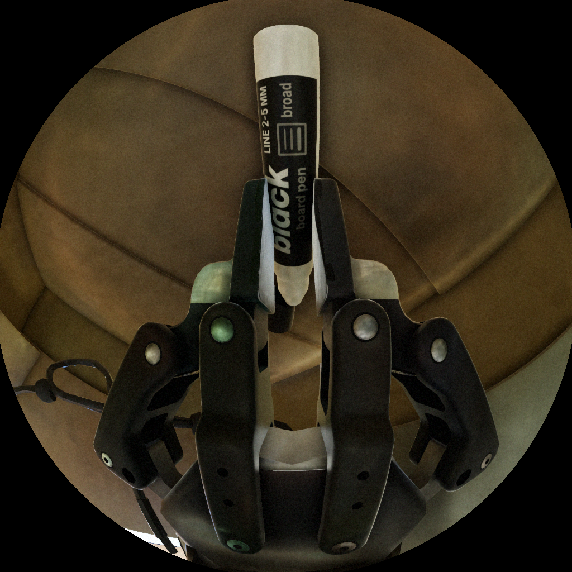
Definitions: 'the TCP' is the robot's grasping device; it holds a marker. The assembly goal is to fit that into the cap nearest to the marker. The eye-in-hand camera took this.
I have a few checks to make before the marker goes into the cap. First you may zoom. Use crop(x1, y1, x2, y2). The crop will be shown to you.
crop(230, 180, 390, 340)
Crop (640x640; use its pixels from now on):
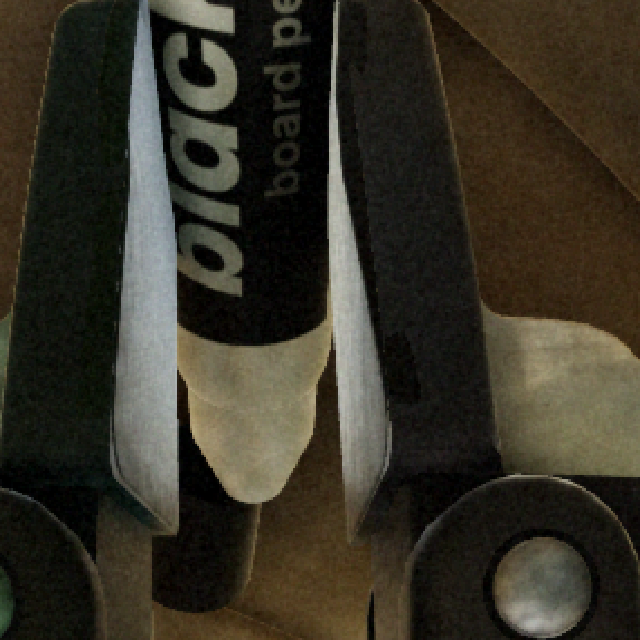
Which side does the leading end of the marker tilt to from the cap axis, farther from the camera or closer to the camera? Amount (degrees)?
Farther, 3°
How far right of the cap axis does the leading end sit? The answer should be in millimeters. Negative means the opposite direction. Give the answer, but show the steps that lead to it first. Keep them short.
Leading end at [253, 478], cap at [209, 461]
Gap along the axis ≈ 4.3 mm
Pushed straight in, it lands at [247, 500]
Its miss has a component of 45.5 px right
Scale that way ≈ 7.56 px/mm
Offset = 45.5 / 7.56 = 6.0 mm
So: 6.0
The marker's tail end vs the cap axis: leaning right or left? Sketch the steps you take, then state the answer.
Leading end at [253, 478]
50 mm back along its center line: [246, 96]
If it were straight, that would be at [344, 99]
The difference has a component of 96.1 px left
At about 11.36 px/mm, that's 96.1 / 11.36 = 8.5 mm
Its tail end leans asin(8.5 / 50) = 10° that way, so its leading end points right
So: Left
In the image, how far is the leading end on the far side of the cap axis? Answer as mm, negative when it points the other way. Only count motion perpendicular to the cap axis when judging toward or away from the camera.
-5.5
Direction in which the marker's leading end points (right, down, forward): [0.03, 0.71, 0.70]
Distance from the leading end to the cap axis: 8.2 mm
